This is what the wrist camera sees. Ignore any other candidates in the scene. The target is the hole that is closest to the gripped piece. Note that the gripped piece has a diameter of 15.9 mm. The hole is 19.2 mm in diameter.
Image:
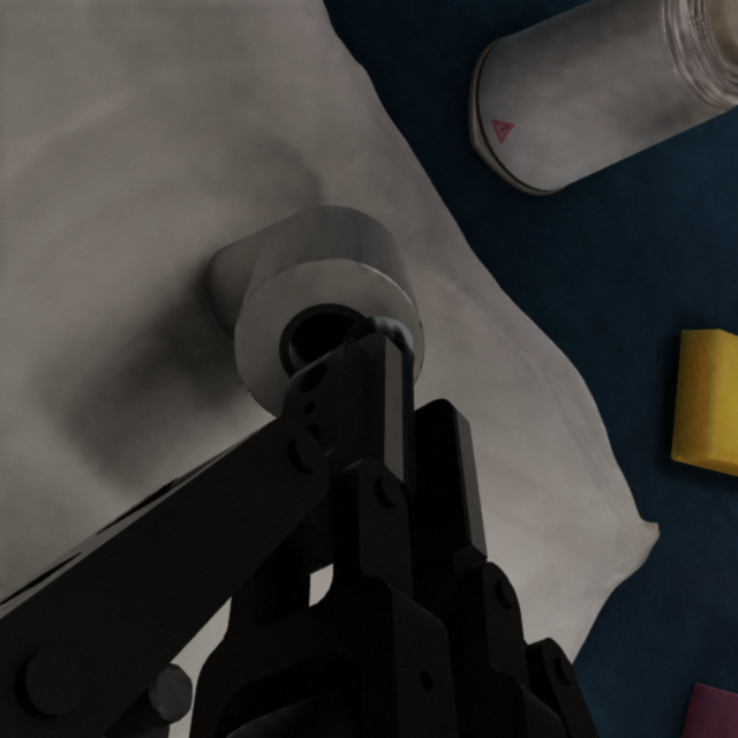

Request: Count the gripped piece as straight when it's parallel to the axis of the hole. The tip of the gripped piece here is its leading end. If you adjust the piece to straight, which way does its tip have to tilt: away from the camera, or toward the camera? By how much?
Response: Away from the camera, 15.3 degrees
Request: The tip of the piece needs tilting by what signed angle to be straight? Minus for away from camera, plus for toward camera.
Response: -15.3°
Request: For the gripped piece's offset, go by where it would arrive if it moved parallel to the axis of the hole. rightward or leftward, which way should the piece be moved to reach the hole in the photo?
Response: leftward
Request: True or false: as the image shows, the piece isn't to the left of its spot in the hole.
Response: True
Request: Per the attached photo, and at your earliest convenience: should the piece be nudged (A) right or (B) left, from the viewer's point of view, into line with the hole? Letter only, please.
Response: B
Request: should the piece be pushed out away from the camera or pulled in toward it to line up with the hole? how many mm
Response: pushed out away from the camera, 4.9 mm
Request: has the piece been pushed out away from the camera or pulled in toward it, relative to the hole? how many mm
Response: pulled in toward the camera, 4.9 mm
